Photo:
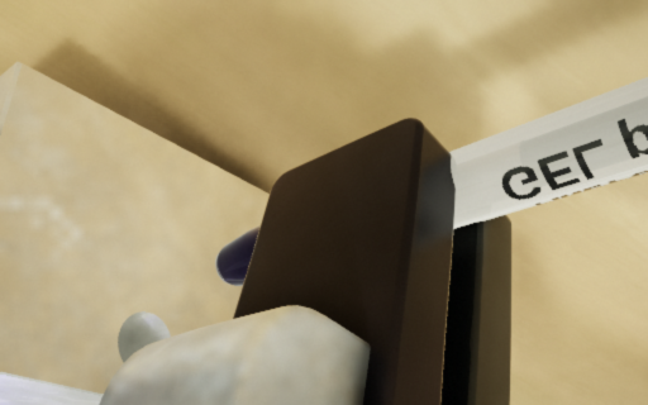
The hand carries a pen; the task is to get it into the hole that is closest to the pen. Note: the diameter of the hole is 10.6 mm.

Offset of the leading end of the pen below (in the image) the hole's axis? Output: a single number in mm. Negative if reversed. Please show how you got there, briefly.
Leading end at [226, 267], hole at [145, 343]
Gap along the axis ≈ 27.3 mm
Pushed straight in, it lands at [115, 306]
Its miss has a component of 44.5 px up in the image
Scale that way ≈ 6.07 px/mm
Offset = 44.5 / 6.07 = 7.3 mm
Answer: -7.3
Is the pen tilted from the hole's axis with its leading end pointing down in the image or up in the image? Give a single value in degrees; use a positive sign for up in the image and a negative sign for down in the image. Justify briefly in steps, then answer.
Leading end at [226, 267]
50 mm back along its center line: [570, 151]
If it were straight, that would be at [567, 148]
The difference has a component of 4.2 px down in the image
At about 10.26 px/mm, that's 4.2 / 10.26 = 0.4 mm
Its back end leans asin(0.4 / 50) = 0° that way
Answer: 0
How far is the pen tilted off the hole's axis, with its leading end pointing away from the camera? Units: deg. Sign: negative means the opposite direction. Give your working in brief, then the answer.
Leading end at [226, 267]
50 mm back along its center line: [570, 151]
If it were straight, that would be at [567, 148]
The difference has a component of 2.1 px away from the camera
At about 3.28 px/mm, that's 2.1 / 3.28 = 0.6 mm
Its back end leans asin(0.6 / 50) = 1° that way, so its leading end points toward the camera
Answer: -1
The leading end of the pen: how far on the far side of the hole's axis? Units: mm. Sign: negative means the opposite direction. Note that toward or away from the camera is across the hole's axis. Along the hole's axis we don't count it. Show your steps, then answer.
Leading end at [226, 267], hole at [145, 343]
Gap along the axis ≈ 27.3 mm
Pushed straight in, it lands at [115, 306]
Its miss has a component of 18.6 px toward the camera
Scale that way ≈ 5.17 px/mm
Offset = 18.6 / 5.17 = 3.6 mm
Answer: -3.6
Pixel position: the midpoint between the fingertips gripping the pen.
[385, 200]
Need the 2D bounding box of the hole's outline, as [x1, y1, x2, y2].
[117, 311, 171, 376]
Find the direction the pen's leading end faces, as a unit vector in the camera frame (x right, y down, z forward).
[-0.76, 0.28, 0.59]
